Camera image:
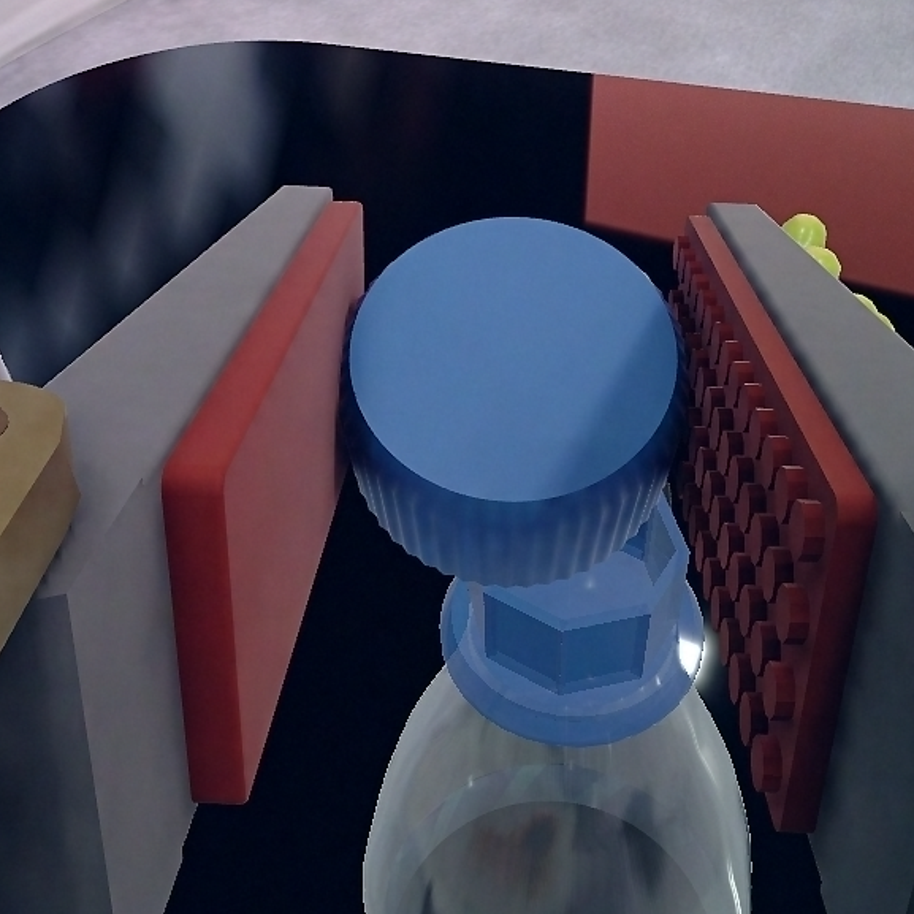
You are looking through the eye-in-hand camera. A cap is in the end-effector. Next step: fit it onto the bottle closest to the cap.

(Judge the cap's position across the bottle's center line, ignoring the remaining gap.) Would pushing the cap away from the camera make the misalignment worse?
No
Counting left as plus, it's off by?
7 mm
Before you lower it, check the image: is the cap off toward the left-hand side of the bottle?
Yes
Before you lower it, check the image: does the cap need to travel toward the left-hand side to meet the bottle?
No
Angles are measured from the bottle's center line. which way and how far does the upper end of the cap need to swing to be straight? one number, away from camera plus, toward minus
+19°
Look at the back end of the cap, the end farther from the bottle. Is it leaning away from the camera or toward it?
Toward it
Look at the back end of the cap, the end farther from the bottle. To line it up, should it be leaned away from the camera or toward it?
Away
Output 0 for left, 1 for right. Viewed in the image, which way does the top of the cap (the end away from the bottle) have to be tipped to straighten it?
0
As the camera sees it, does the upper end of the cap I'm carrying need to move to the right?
No
